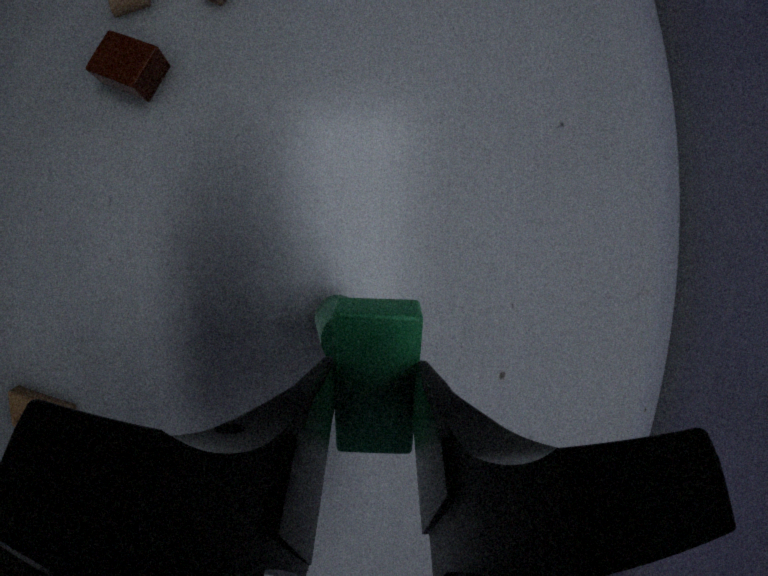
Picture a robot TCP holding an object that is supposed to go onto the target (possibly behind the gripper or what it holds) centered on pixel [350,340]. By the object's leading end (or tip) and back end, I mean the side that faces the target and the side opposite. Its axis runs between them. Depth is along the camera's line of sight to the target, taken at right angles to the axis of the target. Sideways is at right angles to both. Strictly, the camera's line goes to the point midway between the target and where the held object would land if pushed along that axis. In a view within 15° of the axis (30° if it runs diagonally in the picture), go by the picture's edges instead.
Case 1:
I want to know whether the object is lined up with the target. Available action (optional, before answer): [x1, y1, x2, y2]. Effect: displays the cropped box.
[230, 240, 470, 480]
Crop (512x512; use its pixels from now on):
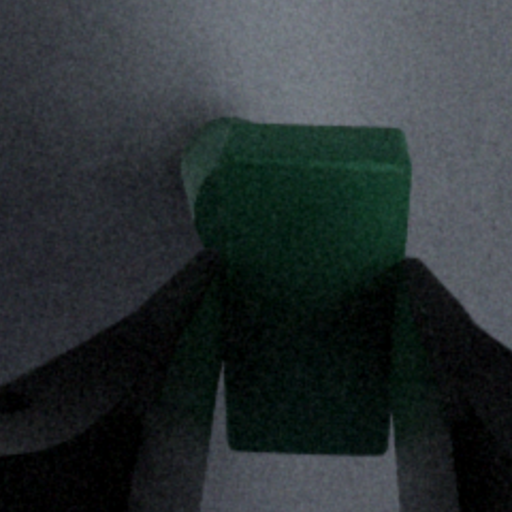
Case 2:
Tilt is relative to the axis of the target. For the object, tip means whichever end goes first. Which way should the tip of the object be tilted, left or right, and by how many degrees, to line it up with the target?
Left, 18 degrees
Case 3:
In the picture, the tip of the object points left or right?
right
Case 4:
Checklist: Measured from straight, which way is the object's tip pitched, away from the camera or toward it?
The tip is pitched 4° toward the camera.
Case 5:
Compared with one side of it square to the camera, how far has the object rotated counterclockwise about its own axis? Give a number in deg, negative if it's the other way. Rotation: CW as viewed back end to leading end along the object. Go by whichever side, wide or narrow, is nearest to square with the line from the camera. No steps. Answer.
1
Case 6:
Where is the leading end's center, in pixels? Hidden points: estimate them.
[312, 276]
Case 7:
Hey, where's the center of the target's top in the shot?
[257, 213]
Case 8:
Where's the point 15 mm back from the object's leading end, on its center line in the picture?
[310, 322]
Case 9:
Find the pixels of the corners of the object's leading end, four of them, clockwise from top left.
[227, 119], [405, 124], [384, 405], [235, 400]
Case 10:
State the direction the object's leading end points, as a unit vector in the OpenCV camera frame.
[0.01, -0.33, 0.94]
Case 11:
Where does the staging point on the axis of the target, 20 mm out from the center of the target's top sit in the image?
[270, 236]
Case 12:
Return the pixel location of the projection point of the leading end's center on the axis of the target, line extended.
[299, 286]
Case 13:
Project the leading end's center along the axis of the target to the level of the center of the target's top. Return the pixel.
[267, 206]
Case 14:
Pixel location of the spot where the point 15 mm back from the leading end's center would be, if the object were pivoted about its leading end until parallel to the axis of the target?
[331, 305]
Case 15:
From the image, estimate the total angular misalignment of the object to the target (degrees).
18°
